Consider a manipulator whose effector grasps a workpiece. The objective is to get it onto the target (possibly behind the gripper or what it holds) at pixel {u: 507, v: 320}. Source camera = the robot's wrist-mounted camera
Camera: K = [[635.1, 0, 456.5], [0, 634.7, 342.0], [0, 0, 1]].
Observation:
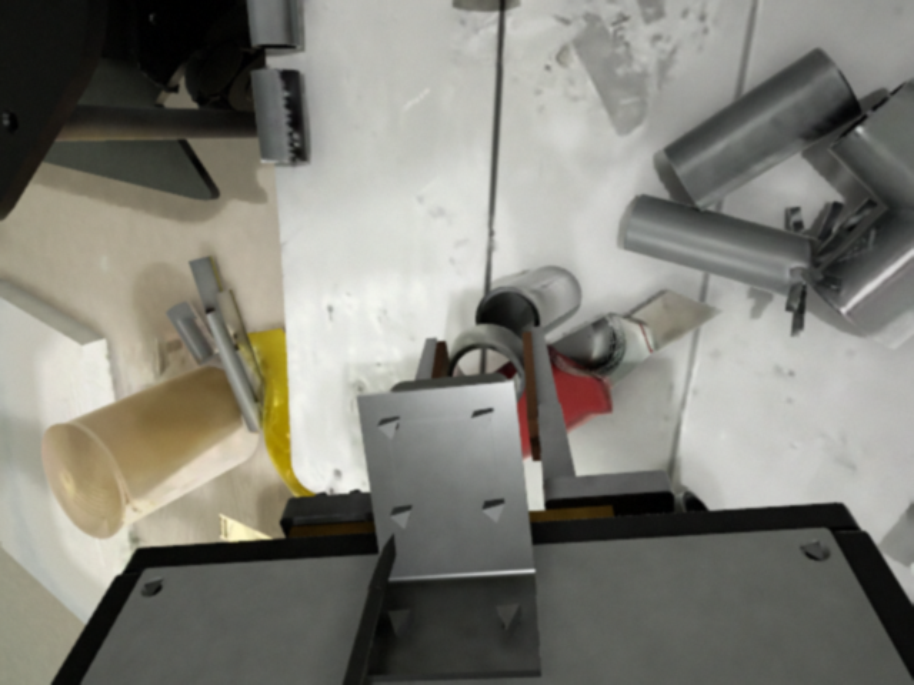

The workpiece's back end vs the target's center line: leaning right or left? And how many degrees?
right, 20.7°
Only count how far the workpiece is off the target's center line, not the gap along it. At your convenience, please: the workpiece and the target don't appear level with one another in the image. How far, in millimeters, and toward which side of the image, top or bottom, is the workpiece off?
Toward the bottom, 9.7 mm
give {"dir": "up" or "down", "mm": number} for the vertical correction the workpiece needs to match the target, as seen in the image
{"dir": "up", "mm": 9.7}
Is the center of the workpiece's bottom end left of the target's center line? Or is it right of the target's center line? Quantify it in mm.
left, 1.1 mm
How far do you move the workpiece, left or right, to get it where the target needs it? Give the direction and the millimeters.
1.1 mm right
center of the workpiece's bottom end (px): (488, 357)
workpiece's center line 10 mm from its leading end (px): (487, 368)
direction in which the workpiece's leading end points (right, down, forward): [0.09, -0.37, 0.93]
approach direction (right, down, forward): [0.44, -0.28, 0.85]
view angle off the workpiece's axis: 23.1°
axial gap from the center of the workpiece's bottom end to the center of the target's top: 13.8 mm
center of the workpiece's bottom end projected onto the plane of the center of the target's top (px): (503, 345)
